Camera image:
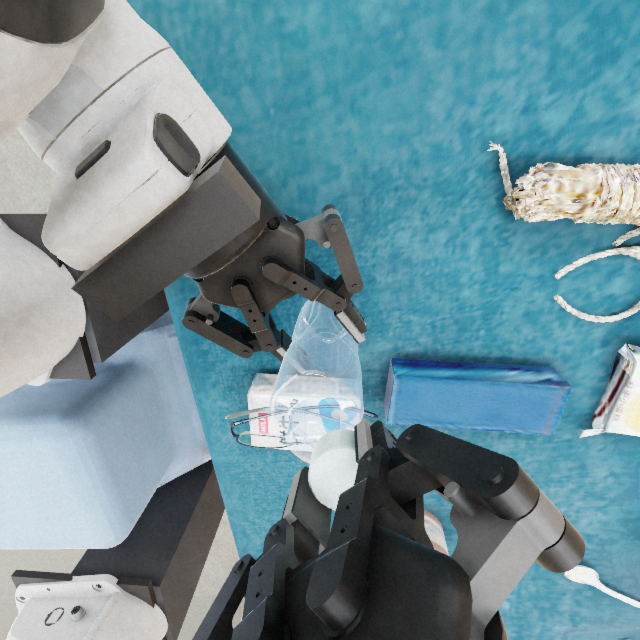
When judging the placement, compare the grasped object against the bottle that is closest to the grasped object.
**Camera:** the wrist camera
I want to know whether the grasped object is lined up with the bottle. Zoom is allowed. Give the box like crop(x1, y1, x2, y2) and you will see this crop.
crop(260, 360, 460, 560)
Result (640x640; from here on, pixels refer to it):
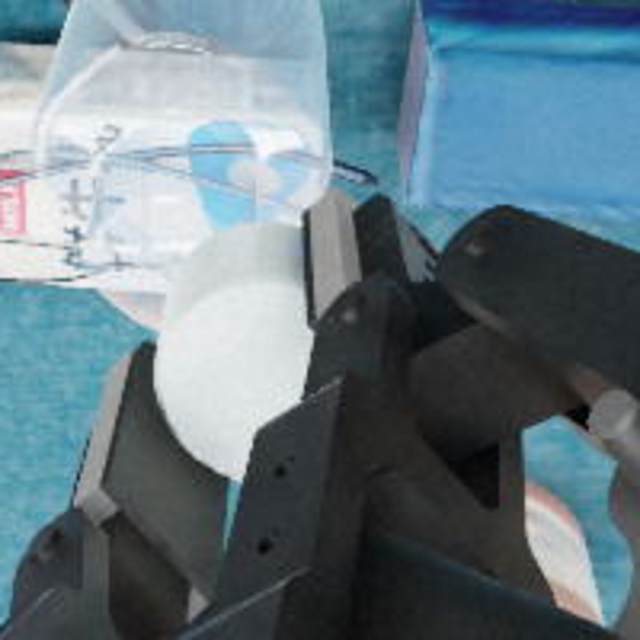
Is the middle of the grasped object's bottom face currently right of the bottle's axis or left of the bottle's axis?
right
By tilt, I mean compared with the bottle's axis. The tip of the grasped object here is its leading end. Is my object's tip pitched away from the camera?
Yes.
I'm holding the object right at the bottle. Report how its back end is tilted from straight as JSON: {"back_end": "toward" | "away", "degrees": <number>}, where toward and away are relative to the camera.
{"back_end": "toward", "degrees": 13}
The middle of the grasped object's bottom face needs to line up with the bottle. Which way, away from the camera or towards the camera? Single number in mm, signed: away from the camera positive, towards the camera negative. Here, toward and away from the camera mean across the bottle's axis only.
-3.9
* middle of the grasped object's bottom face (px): (271, 320)
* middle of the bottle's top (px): (167, 267)
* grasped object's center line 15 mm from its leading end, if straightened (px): (269, 393)
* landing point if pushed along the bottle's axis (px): (271, 296)
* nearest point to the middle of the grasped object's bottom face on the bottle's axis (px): (164, 291)
